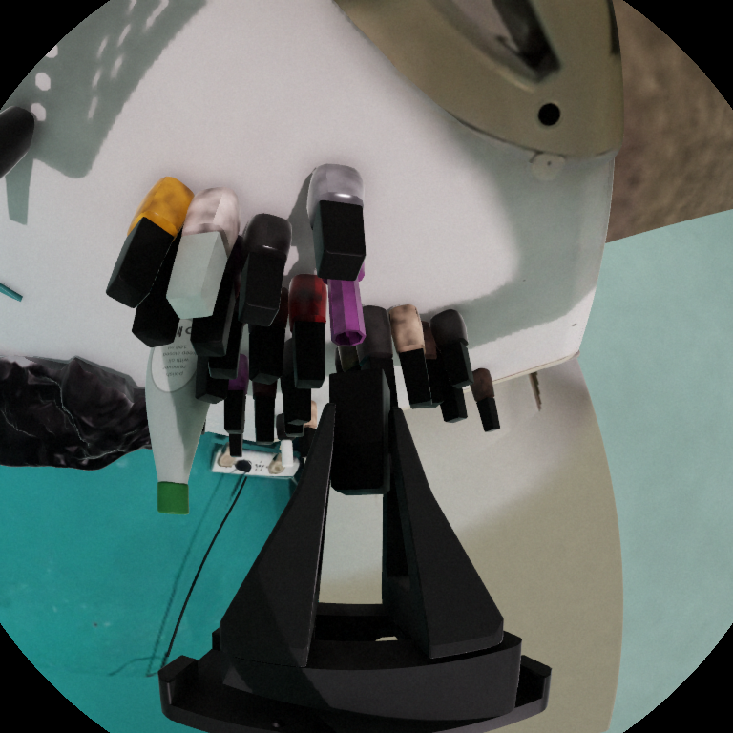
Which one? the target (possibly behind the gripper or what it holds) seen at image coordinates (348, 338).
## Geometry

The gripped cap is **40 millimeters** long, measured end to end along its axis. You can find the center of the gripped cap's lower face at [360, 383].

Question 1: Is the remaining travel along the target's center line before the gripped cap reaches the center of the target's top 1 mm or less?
no
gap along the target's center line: 25.1 mm
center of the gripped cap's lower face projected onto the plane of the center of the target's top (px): [354, 327]
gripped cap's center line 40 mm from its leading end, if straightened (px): [374, 492]

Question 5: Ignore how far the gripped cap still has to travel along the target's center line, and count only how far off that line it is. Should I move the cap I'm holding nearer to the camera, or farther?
I should move it farther.

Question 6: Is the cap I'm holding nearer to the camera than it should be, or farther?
It's nearer than it should be.

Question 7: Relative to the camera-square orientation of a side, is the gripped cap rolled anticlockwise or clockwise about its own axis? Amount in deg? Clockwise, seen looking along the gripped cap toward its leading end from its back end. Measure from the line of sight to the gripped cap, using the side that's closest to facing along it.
anticlockwise, 13°

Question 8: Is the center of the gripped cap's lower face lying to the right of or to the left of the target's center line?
right

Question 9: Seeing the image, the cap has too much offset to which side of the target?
The right

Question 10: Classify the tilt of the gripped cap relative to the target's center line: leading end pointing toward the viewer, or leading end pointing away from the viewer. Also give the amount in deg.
away, 7°

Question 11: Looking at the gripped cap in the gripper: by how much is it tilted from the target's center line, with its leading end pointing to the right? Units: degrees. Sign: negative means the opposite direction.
6

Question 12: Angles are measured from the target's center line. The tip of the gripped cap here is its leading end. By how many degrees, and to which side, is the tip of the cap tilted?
6° to the right
